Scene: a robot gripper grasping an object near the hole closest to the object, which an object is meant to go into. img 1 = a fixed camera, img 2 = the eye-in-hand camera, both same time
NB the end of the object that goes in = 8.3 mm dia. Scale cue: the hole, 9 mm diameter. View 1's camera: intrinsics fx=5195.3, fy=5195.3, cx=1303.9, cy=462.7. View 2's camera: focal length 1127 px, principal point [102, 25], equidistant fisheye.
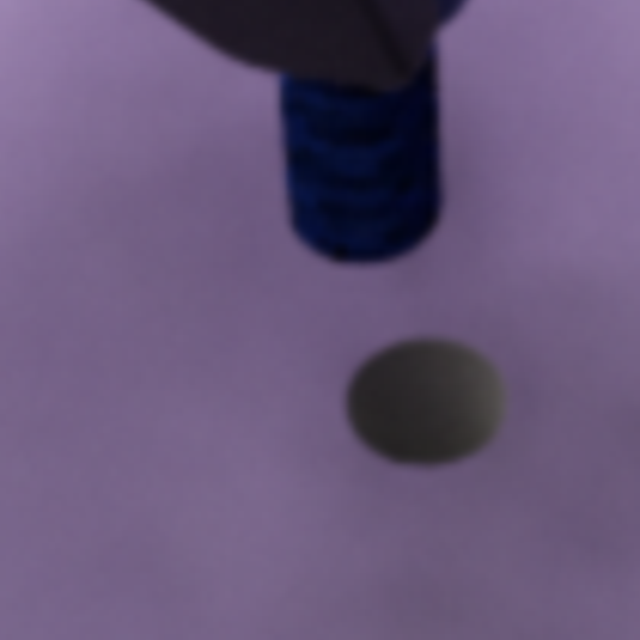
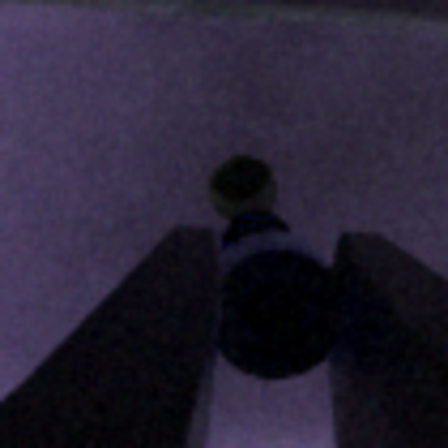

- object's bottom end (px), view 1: [366, 210]
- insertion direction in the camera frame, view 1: [-0.11, 0.59, 0.80]
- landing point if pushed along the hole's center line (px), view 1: [377, 400]
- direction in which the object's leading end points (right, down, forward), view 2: [0.08, -0.06, 1.00]
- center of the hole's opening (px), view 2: [242, 190]
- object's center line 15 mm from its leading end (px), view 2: [264, 278]
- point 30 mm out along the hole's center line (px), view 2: [254, 249]
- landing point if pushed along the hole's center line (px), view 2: [249, 209]
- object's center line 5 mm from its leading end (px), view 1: [363, 152]
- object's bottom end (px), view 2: [256, 243]
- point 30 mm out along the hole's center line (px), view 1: [409, 59]
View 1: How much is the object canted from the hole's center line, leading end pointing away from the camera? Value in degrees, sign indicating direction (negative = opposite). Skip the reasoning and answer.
0.2
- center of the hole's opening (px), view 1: [426, 400]
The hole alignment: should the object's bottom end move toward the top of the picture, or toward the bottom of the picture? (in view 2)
up
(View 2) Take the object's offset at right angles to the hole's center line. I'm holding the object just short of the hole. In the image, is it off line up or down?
down
